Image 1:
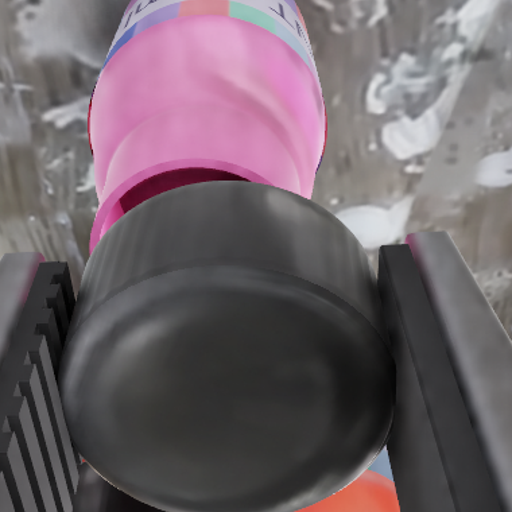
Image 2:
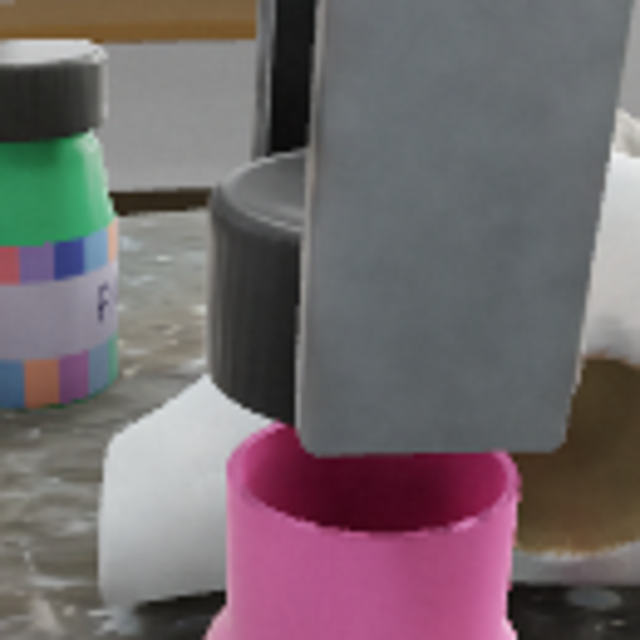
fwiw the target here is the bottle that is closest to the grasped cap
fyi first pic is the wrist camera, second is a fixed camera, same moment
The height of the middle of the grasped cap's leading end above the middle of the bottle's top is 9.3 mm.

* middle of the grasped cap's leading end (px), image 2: (392, 363)
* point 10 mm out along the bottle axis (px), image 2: (379, 372)
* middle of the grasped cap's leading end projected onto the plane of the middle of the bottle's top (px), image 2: (386, 451)
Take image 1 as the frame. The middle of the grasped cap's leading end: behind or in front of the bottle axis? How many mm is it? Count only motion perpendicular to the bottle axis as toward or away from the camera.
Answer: behind, 1.5 mm
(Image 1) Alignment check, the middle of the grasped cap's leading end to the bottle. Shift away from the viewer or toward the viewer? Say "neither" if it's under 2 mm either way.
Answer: neither
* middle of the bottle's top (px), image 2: (373, 468)
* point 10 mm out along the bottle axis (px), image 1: (194, 303)
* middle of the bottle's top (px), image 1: (198, 256)
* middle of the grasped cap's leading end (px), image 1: (228, 311)
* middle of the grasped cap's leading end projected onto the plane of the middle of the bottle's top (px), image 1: (229, 267)
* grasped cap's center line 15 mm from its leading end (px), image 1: (227, 397)
